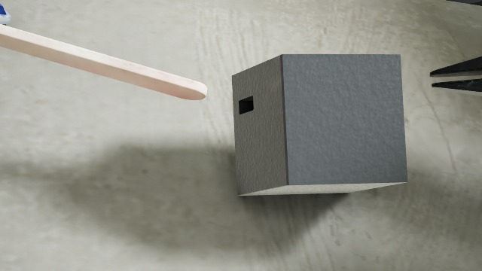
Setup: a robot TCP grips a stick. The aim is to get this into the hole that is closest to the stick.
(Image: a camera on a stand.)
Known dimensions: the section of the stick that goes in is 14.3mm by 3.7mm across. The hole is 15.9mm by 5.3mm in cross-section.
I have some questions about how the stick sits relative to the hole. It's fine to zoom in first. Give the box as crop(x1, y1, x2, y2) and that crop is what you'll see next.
crop(100, 0, 330, 230)
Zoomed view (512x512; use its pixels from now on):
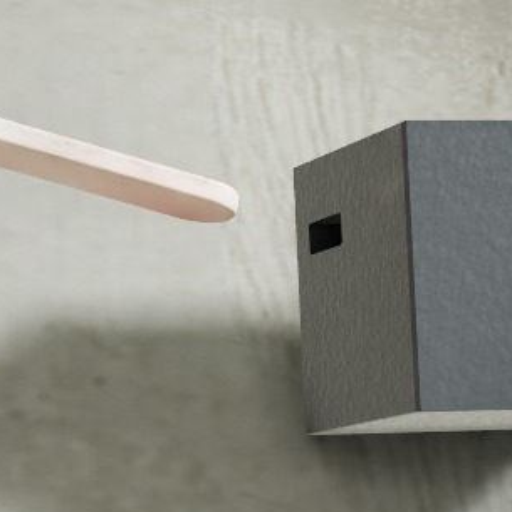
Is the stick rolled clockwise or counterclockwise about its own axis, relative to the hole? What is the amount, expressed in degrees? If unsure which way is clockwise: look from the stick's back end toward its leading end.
Counterclockwise, 5°
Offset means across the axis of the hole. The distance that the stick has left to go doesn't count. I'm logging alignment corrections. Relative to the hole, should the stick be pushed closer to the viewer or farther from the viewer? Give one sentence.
It should be pushed farther from the viewer.
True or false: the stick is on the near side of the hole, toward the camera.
True
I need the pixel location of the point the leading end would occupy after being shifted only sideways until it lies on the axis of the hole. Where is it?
(227, 234)
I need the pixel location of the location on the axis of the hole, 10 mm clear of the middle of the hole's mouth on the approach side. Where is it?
(267, 234)
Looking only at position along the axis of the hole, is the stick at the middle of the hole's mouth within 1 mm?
No
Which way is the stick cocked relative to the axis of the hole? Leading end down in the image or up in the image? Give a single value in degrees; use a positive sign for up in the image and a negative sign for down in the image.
-15
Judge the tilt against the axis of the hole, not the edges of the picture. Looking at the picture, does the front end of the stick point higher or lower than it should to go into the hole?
lower
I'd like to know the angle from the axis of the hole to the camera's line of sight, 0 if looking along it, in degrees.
70°
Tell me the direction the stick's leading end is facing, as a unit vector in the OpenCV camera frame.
[0.89, 0.25, 0.38]
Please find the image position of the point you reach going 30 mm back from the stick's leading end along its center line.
(64, 161)
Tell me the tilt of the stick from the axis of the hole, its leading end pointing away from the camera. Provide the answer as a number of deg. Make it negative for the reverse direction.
3
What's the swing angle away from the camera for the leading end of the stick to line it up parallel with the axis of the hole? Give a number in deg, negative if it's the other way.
-3
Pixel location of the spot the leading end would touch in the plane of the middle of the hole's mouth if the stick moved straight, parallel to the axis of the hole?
(330, 209)
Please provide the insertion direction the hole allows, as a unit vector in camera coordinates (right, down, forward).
[0.94, -0.01, 0.33]
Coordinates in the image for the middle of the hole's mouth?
(325, 234)
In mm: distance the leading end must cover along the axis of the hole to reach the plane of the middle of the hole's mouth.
17 mm
